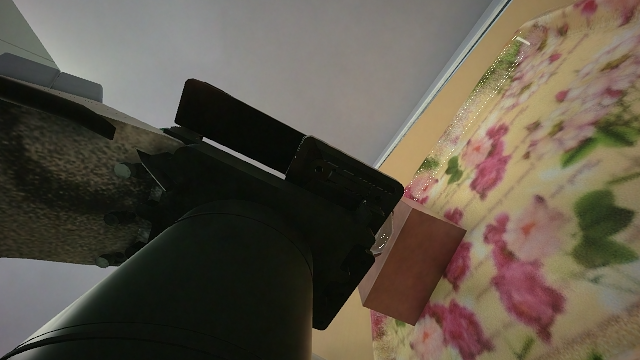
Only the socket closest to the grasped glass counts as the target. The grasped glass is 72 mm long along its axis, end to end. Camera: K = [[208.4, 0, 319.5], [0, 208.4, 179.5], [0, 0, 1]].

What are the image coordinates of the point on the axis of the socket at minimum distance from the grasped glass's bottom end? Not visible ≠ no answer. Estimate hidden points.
(372, 229)
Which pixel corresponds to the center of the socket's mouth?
(378, 231)
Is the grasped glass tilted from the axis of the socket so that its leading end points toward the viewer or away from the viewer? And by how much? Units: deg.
away, 16 deg
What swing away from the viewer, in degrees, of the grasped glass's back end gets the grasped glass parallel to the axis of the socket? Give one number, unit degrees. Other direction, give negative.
16
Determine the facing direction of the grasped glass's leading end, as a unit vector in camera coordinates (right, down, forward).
[0.87, 0.38, 0.33]
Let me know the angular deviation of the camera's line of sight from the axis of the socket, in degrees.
68 deg
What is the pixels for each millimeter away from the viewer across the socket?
0.4
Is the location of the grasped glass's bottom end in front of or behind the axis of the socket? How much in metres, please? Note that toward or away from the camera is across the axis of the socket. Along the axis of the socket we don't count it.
Hard to tell from this view: probably between 0.0150 m in front and 0.0040 m in front. A closer look or another angle would help.
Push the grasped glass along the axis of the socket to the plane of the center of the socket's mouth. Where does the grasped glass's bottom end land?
(381, 232)
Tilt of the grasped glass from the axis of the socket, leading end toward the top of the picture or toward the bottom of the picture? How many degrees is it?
up, 1 deg
